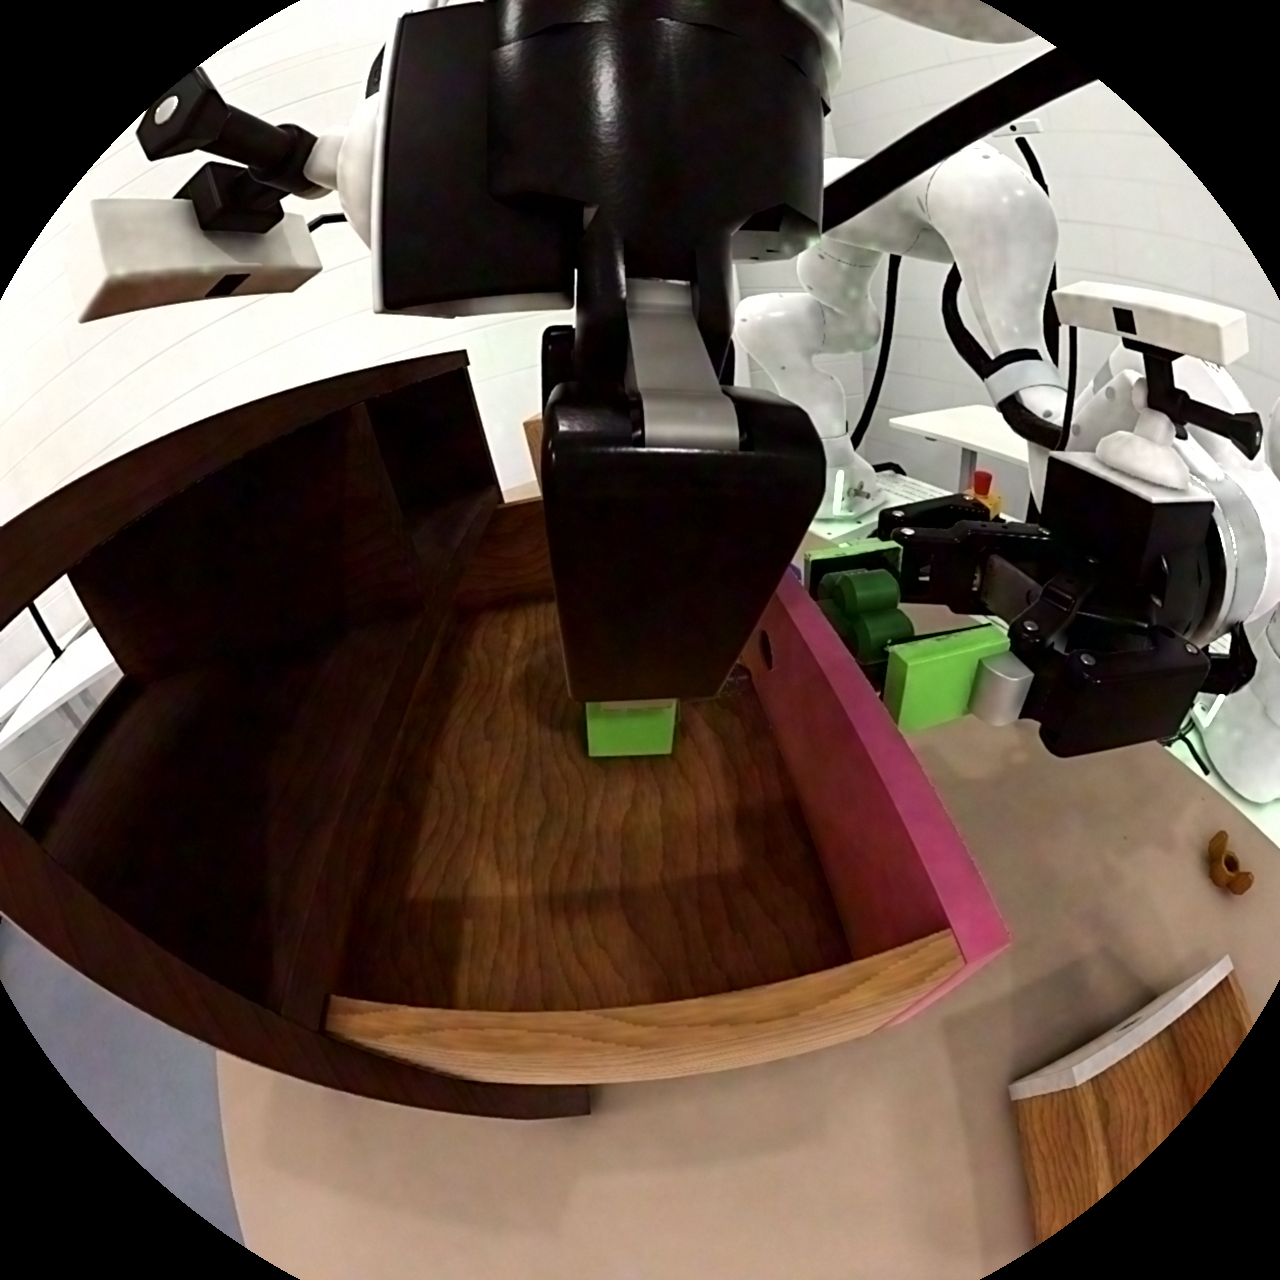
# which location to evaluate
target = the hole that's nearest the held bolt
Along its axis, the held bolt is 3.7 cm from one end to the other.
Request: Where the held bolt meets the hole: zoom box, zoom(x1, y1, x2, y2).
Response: zoom(660, 590, 820, 750)
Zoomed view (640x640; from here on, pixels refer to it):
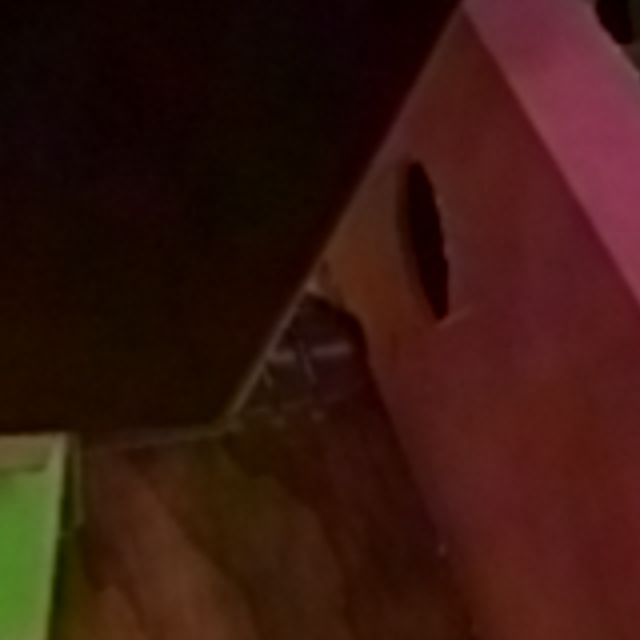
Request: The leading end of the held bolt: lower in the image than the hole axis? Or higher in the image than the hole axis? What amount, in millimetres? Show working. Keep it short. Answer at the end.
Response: Leading end at (360, 348), hole at (420, 240)
Gap along the axis ≈ 4.3 mm
Pushed straight in, it lands at (415, 338)
Its miss has a component of 95.3 px toward the bottom of the picture
Scale that way ≈ 13.59 px/mm
Offset = 95.3 / 13.59 = 7.0 mm
Final answer: lower, 7.0 mm
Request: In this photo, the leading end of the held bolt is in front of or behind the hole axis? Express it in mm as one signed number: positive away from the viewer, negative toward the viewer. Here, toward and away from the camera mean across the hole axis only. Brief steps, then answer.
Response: Leading end at (360, 348), hole at (420, 240)
Gap along the axis ≈ 4.3 mm
Pushed straight in, it lands at (415, 338)
Its miss has a component of 21.7 px away from the viewer
Scale that way ≈ 3.11 px/mm
Offset = 21.7 / 3.11 = 7.0 mm
Final answer: 7.0
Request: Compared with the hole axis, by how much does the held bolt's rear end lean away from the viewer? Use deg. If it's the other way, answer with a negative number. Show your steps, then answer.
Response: If it were straight, the held bolt would be seen about 79° from end-on
It's seen about 75° from end-on
Its rear end leans 79 - 75 = 4° toward the viewer, so its leading end points away from the viewer
Final answer: -4
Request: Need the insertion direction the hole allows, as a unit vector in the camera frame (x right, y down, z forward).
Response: [0.99, -0.16, -0.01]
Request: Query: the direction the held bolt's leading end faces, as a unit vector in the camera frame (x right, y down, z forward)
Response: [0.99, -0.12, 0.05]
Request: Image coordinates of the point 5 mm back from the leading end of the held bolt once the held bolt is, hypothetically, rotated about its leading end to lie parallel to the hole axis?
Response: (296, 359)
